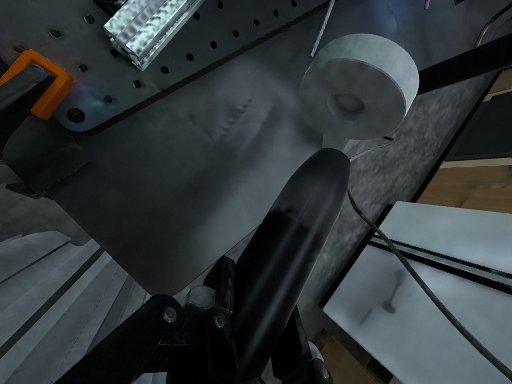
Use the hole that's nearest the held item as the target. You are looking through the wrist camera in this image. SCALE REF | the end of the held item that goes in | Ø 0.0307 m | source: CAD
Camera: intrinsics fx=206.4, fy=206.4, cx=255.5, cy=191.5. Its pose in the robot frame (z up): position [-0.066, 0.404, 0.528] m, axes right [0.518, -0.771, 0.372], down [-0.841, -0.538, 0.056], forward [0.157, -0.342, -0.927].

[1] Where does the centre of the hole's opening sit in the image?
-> (345, 107)
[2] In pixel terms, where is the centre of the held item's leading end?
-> (333, 158)
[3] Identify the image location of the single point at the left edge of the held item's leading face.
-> (317, 151)
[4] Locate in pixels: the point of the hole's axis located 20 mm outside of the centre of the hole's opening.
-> (334, 126)
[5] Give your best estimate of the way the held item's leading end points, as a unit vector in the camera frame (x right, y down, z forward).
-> [0.53, -0.78, 0.33]
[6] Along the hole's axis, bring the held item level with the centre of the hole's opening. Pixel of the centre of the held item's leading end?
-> (364, 103)
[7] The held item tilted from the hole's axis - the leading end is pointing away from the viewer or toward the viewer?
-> Away
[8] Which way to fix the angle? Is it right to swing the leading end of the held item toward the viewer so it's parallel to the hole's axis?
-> Yes
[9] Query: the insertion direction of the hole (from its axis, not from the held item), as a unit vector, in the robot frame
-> [1.00, 0.00, 0.00]
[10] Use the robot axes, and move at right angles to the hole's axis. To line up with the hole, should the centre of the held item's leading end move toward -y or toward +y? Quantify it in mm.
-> 3.8 mm +y
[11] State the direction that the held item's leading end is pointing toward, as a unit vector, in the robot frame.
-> [0.98, -0.10, -0.15]
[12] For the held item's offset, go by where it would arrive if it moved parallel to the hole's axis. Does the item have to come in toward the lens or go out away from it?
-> out
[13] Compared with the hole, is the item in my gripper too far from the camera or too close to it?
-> It's too close to the camera.
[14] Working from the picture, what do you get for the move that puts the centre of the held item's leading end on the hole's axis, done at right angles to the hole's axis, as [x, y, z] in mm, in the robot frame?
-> [0.0, 3.8, -15.4]
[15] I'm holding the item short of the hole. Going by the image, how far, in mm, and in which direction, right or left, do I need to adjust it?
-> 11.4 mm, left
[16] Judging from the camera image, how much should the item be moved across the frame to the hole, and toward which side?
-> 11.4 mm toward the left
